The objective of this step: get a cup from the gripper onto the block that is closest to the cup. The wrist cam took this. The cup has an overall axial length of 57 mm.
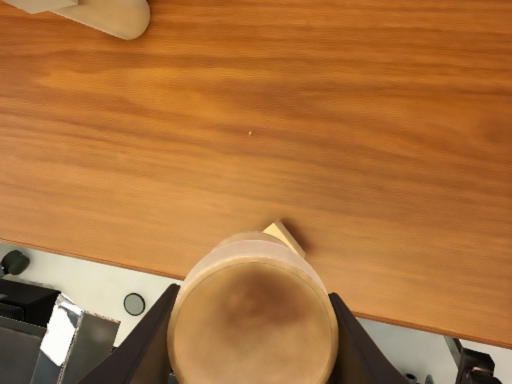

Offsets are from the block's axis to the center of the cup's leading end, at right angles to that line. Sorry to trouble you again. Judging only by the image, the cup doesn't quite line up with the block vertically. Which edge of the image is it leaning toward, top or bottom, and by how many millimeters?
Top, 9.5 mm

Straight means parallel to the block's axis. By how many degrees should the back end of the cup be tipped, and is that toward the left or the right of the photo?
15°, toward the left.

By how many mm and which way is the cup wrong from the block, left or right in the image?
10.2 mm right

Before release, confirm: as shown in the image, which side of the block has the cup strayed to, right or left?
Right
